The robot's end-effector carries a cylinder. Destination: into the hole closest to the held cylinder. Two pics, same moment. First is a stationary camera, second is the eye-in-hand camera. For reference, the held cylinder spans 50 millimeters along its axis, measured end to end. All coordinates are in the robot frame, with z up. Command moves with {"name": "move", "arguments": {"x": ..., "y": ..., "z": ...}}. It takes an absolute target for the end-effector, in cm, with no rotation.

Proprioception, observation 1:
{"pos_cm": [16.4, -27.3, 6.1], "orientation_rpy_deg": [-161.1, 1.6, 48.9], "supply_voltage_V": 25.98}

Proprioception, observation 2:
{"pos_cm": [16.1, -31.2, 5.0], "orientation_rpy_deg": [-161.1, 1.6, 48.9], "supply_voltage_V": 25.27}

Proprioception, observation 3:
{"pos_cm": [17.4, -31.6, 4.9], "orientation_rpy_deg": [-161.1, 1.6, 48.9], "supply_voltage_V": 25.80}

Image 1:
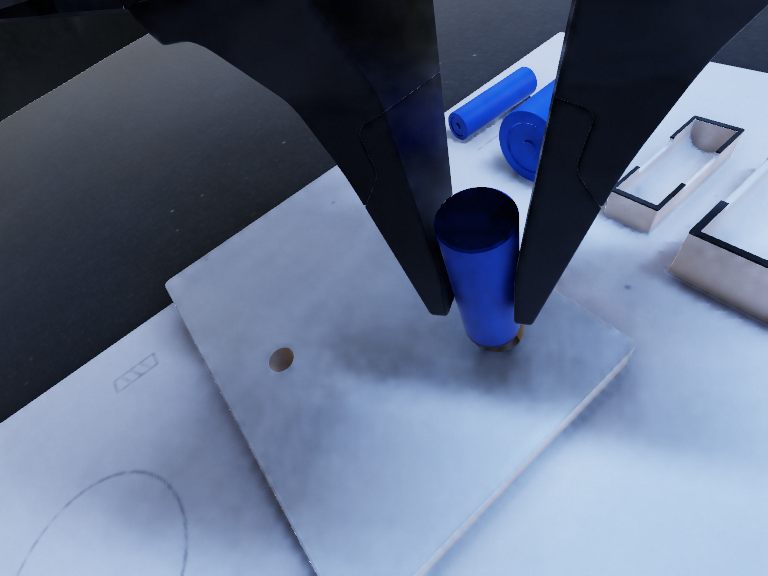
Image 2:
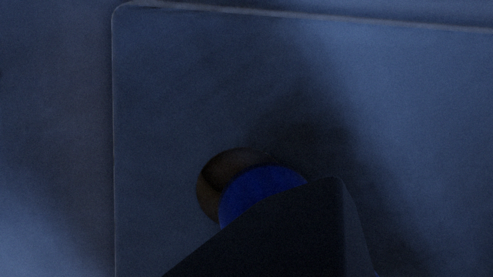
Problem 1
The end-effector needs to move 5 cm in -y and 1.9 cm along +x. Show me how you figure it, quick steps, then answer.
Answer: Now at [17.4, -31.6, 4.9]
Move by [1.9, -5.0, 0.0]
x: 17.4 + 1.9 = 19.3
y: -31.6 - 5.0 = -36.6
z: 4.9 + 0.0 = 4.9
So: {"name": "move", "arguments": {"x": 19.3, "y": -36.6, "z": 4.9}}
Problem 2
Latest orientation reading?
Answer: [-161.1, 1.6, 48.9]
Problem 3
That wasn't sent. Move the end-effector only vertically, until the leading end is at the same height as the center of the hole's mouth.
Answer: {"name": "move", "arguments": {"x": 17.4, "y": -31.6, "z": 4.0}}
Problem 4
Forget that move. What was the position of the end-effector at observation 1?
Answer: [16.4, -27.3, 6.1]
